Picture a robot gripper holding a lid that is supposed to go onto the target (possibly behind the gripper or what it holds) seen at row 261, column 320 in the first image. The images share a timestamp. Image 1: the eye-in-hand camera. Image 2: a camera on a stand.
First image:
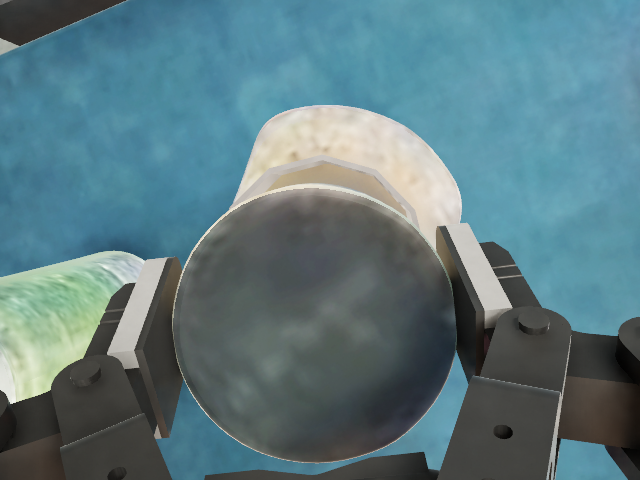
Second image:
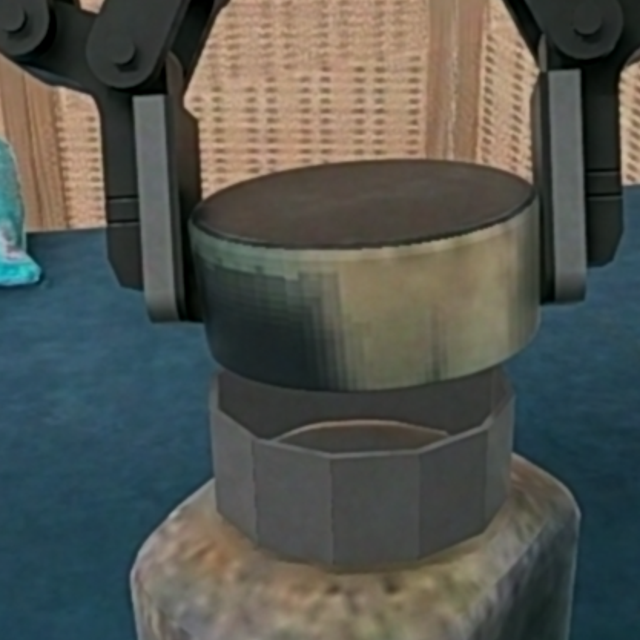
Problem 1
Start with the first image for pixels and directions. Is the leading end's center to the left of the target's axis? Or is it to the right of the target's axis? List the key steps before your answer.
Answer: Leading end at (315, 304), target at (320, 261)
Gap along the axis ≈ 6.9 mm
Pushed straight on, it lands at (317, 299)
Its miss has a component of 3.3 px left
Scale that way ≈ 3.83 px/mm
Offset = 3.3 / 3.83 = 0.9 mm
=> left
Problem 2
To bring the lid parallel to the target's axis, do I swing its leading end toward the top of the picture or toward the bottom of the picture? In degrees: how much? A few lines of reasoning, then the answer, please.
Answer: Leading end at (315, 304)
20 mm back along its center line: (314, 324)
If it were straight, that would be at (308, 320)
The difference has a component of 3.4 px toward the bottom of the picture
At about 4.5 px/mm, that's 3.4 / 4.5 = 0.8 mm
Its back end leans asin(0.8 / 20) = 2° that way, so its leading end points toward the top of the picture
=> down, 2°
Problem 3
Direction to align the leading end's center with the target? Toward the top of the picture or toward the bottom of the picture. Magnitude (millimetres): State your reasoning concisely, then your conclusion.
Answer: Leading end at (315, 304), target at (320, 261)
Gap along the axis ≈ 6.9 mm
Pushed straight on, it lands at (317, 299)
Its miss has a component of 38.3 px toward the bottom of the picture
Scale that way ≈ 3.81 px/mm
Offset = 38.3 / 3.81 = 10.1 mm
=> up, 10.1 mm
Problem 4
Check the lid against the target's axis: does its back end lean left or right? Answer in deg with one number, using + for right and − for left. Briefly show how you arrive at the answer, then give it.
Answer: Leading end at (315, 304)
20 mm back along its center line: (314, 324)
If it were straight, that would be at (308, 320)
The difference has a component of 6.3 px right
At about 4.54 px/mm, that's 6.3 / 4.54 = 1.4 mm
Its back end leans asin(1.4 / 20) = 4° that way, so its leading end points left
=> +4
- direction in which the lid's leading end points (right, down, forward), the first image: [0.00, -0.11, 0.99]
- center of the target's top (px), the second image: (360, 384)
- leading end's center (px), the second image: (373, 327)
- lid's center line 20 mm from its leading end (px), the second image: (365, 221)
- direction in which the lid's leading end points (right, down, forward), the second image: [0.07, 0.91, 0.42]
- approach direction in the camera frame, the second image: [0.00, 0.89, 0.46]
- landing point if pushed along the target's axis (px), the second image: (373, 361)
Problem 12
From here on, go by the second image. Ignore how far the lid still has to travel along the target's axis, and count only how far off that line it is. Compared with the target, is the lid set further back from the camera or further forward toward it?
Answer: Further back
